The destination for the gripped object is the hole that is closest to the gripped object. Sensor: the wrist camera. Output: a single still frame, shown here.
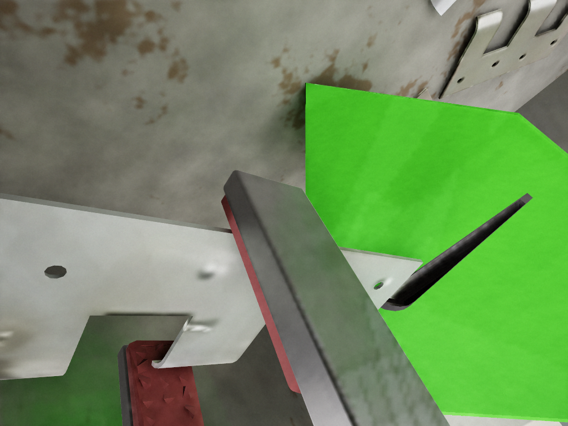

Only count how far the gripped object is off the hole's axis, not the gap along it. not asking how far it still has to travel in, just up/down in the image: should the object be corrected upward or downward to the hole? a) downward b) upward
b

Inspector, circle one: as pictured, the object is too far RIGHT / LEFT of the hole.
Left

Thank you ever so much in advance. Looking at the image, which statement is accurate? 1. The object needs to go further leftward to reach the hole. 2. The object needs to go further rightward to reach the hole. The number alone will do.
2

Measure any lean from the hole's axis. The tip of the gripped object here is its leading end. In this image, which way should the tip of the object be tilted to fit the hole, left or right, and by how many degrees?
Left, 25 degrees
